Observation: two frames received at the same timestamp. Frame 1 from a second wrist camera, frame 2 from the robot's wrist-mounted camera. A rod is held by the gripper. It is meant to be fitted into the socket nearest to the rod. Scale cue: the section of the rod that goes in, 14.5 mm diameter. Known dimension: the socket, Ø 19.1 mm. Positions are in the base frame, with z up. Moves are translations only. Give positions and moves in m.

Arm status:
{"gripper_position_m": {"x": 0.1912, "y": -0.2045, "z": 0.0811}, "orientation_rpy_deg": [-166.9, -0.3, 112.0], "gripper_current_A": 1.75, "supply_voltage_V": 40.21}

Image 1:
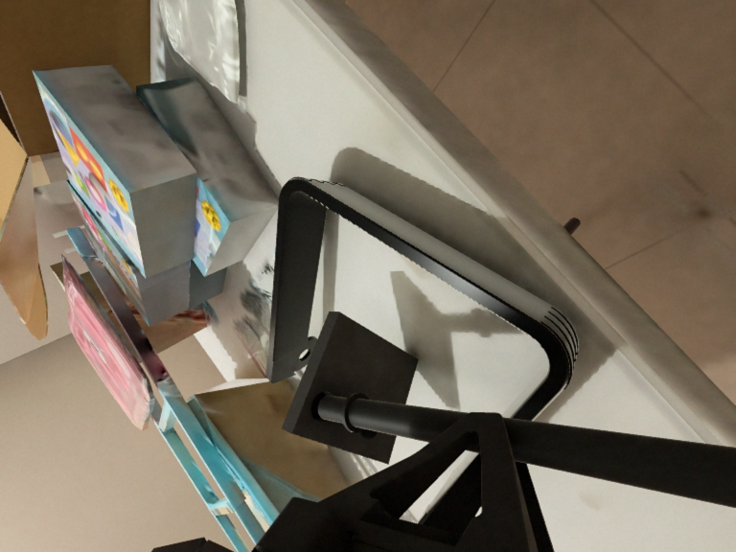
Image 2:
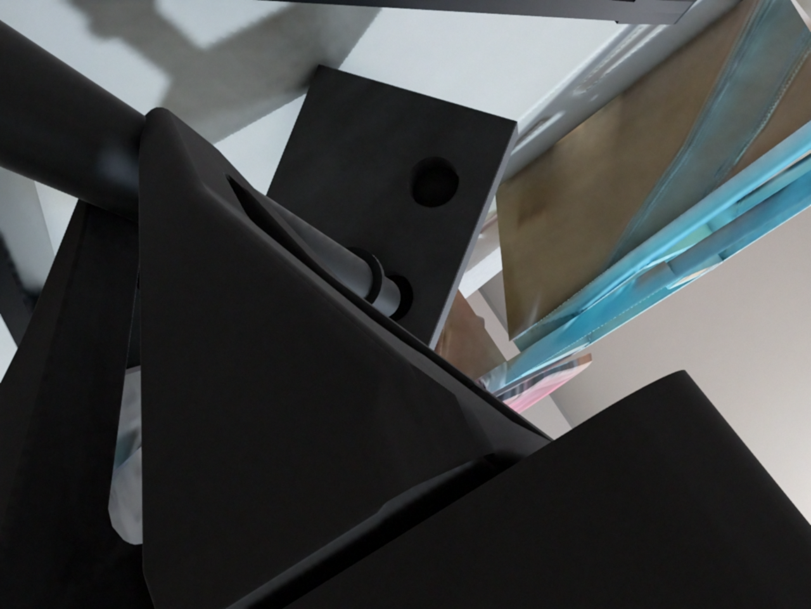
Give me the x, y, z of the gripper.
{"x": 0.1912, "y": -0.2045, "z": 0.0811}
